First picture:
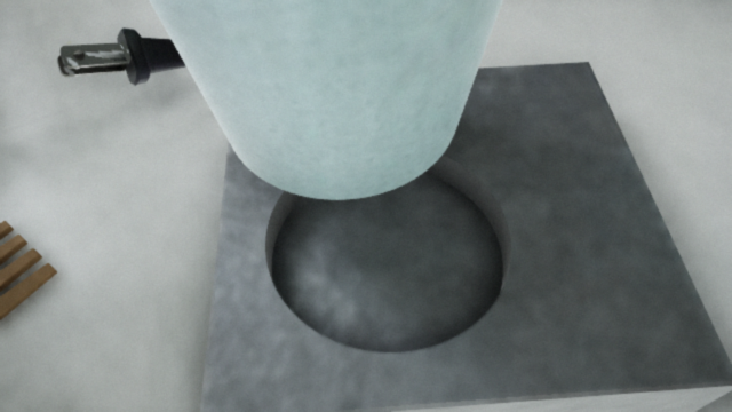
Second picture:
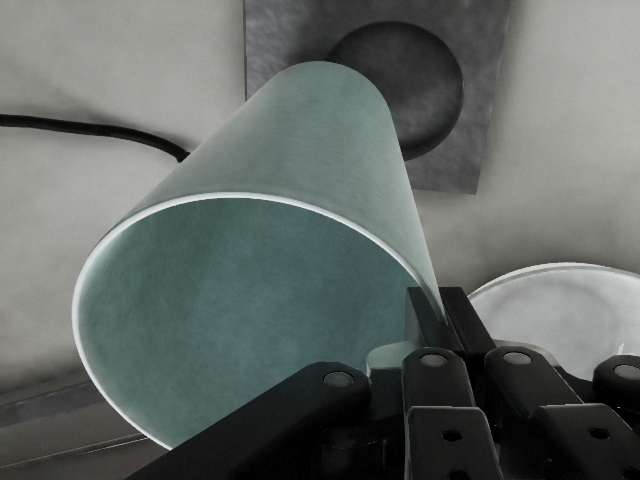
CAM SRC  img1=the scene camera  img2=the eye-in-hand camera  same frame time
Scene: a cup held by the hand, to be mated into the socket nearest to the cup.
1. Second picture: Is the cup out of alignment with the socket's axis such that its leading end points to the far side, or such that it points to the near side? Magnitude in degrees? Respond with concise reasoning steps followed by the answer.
Leading end at (321, 129)
50 mm back along its center line: (304, 191)
If it were straight, that would be at (303, 189)
The difference has a component of 1.6 px to the far side
At about 2.64 px/mm, that's 1.6 / 2.64 = 0.6 mm
Its back end leans asin(0.6 / 50) = 1° that way, so its leading end points to the near side
=> near side, 1°
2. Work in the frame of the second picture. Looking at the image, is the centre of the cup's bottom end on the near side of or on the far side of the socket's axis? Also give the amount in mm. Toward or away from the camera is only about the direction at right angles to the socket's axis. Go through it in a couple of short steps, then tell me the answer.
The second picture: leading end at (321, 129), socket at (388, 96)
The first picture: leading end at (342, 111), socket at (387, 234)
Let g be the gap along the axis, d the offset away from the second picture's camera, and s the offset to the right in the second picture
s ≈ -23.5 mm
In the second picture it looks 15.0 mm out along the axis: 0.35 g + 0.93 d + 0.11 s = 15.0
In the first picture it looks 29.6 mm out along the axis: 0.54 g - 0.84 s = 29.6
Solving: g = 18.3 mm, d = 12.0 mm
=> far side, 12.0 mm
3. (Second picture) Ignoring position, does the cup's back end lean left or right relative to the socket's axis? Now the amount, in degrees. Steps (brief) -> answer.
Leading end at (321, 129)
50 mm back along its center line: (304, 191)
If it were straight, that would be at (303, 189)
The difference has a component of 1.5 px right
At about 3.02 px/mm, that's 1.5 / 3.02 = 0.5 mm
Its back end leans asin(0.5 / 50) = 1° that way, so its leading end points left
=> right, 1°
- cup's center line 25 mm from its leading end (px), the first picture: (335, 24)
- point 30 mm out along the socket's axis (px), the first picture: (390, 153)
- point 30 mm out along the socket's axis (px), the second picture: (385, 125)
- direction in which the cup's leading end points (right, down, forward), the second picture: [0.12, -0.55, 0.83]
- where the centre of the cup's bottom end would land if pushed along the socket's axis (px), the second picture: (326, 112)
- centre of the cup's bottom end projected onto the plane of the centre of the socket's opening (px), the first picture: (345, 159)
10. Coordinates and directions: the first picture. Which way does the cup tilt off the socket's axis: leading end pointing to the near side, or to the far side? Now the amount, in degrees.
far side, 1°
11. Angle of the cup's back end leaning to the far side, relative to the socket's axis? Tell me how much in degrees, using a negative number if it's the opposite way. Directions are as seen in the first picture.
-1
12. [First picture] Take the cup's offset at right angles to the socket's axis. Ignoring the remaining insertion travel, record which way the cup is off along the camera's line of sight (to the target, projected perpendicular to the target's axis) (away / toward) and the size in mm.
Away, 24.3 mm
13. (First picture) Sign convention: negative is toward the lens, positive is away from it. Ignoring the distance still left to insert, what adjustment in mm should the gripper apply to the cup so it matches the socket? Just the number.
-24.3
